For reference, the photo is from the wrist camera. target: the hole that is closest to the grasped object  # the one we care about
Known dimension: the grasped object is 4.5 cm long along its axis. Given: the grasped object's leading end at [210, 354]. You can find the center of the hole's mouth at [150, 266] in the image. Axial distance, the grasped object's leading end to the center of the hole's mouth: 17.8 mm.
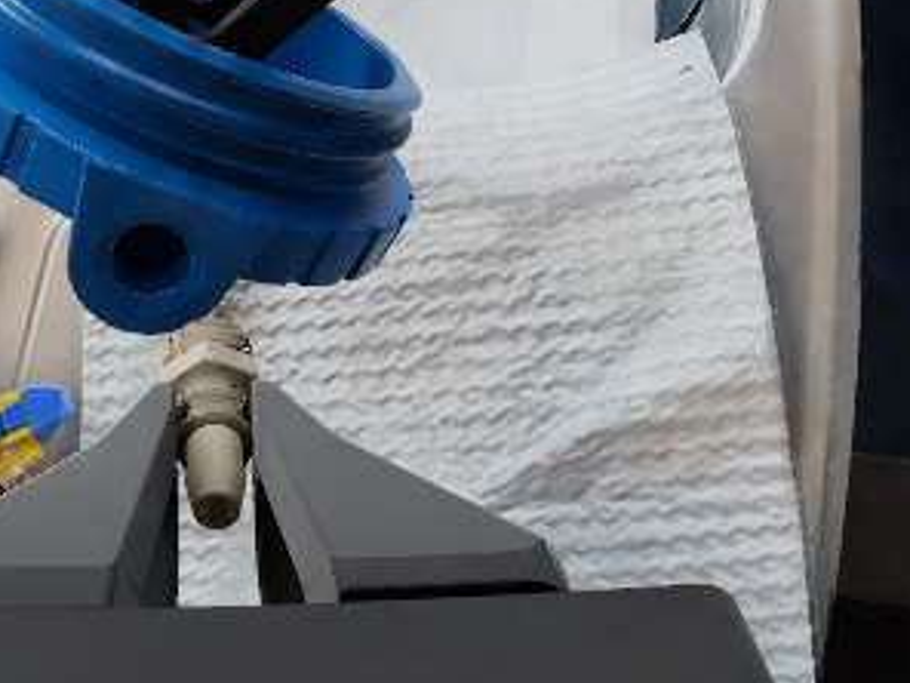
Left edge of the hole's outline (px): [98, 269]
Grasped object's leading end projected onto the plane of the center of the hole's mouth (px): [204, 297]
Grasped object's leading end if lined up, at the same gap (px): [151, 322]

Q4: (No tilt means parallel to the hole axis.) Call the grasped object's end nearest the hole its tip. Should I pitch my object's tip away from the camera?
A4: No.

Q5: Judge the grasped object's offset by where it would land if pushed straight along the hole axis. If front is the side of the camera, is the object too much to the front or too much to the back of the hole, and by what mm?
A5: Too much to the back, 6.6 mm.

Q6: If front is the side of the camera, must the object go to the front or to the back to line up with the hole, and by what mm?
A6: To the front, 6.6 mm.

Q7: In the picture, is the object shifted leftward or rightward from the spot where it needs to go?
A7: It's shifted rightward.

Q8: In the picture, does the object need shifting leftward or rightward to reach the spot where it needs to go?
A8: It needs shifting leftward.
